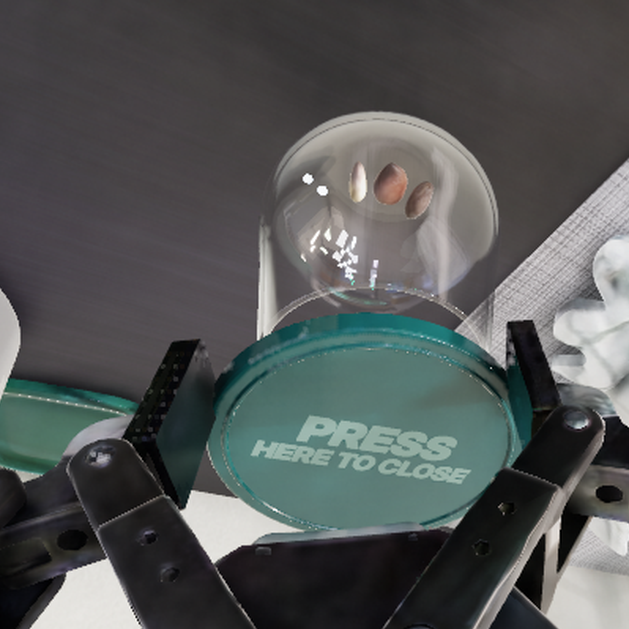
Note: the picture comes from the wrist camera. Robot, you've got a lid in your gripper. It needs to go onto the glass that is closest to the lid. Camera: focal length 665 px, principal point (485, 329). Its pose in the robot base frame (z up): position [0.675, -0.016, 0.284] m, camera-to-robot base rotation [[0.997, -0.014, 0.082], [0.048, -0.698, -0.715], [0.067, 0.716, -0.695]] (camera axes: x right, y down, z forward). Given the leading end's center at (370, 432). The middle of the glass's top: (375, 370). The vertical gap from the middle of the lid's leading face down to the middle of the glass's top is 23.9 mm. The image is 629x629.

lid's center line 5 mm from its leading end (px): (369, 446)
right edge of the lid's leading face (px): (520, 435)
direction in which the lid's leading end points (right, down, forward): [-0.11, -0.64, 0.76]
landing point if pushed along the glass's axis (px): (374, 369)

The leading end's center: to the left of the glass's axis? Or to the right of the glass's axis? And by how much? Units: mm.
0.5 mm left

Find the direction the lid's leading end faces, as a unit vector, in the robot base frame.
[-0.04, -0.11, -0.99]

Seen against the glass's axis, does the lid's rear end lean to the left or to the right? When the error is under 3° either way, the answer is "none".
none

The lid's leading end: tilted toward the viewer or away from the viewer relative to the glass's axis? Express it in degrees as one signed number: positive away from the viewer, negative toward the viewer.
+6.3

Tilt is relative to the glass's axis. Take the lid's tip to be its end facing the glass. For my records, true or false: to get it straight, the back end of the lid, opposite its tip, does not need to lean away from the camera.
False

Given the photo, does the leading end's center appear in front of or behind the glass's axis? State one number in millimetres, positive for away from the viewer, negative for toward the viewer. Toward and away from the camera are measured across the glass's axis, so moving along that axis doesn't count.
-0.4

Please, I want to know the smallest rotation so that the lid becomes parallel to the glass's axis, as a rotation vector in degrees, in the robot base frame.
[6, -2, 0]

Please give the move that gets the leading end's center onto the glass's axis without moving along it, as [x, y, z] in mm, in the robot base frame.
[0.5, -0.5, 0.0]
